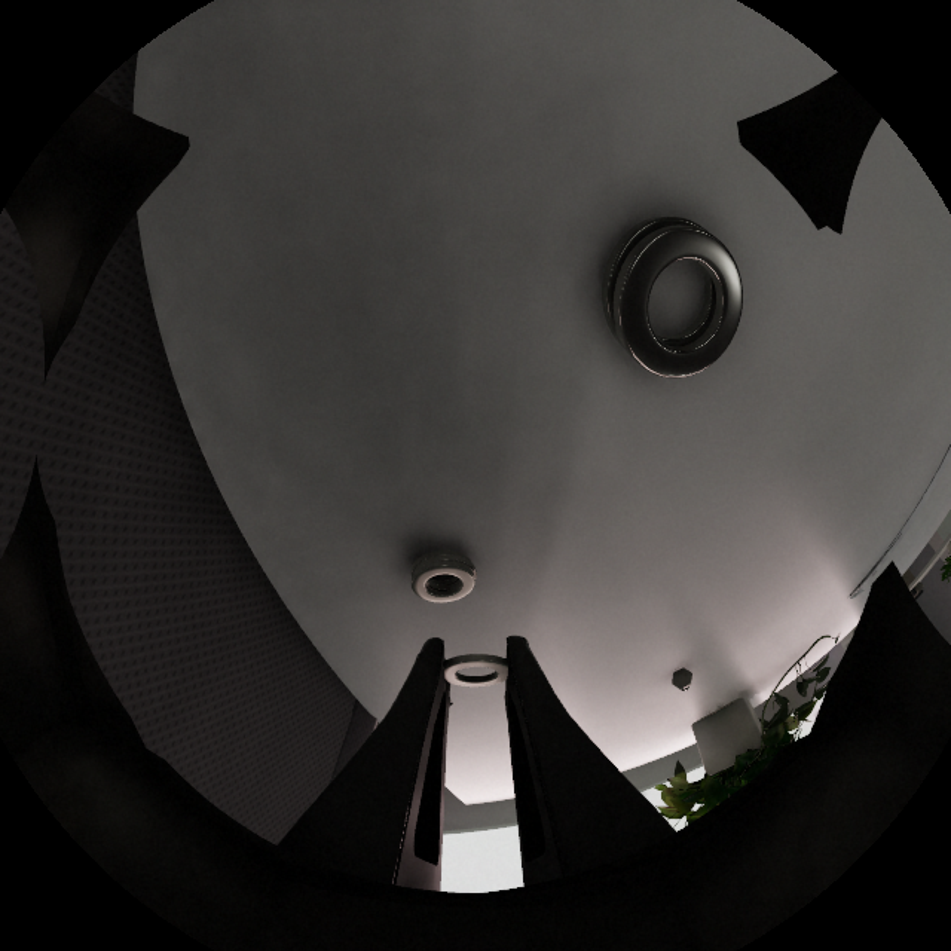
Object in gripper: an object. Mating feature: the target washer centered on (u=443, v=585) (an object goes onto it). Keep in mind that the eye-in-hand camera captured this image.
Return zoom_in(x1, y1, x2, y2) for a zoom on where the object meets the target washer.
zoom_in(380, 520, 550, 690)
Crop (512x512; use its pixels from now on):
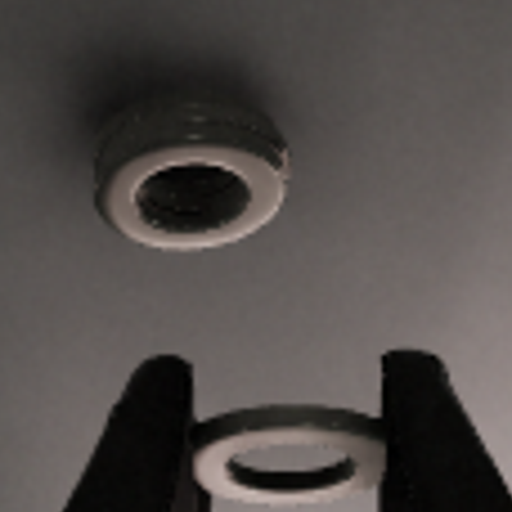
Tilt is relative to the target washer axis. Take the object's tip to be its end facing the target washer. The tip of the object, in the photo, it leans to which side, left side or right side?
right
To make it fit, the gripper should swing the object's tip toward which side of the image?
Left
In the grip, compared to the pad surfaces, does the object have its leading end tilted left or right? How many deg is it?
Unclear from this view: probably between 33° left and 13° right. I'd look again from closer, or from another side.
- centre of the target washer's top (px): (191, 198)
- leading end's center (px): (288, 449)
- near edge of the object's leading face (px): (286, 403)
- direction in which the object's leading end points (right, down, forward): [-0.02, -0.61, 0.79]
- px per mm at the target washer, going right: 10.0
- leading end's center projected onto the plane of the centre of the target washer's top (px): (253, 204)
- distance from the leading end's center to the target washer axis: 6.5 mm
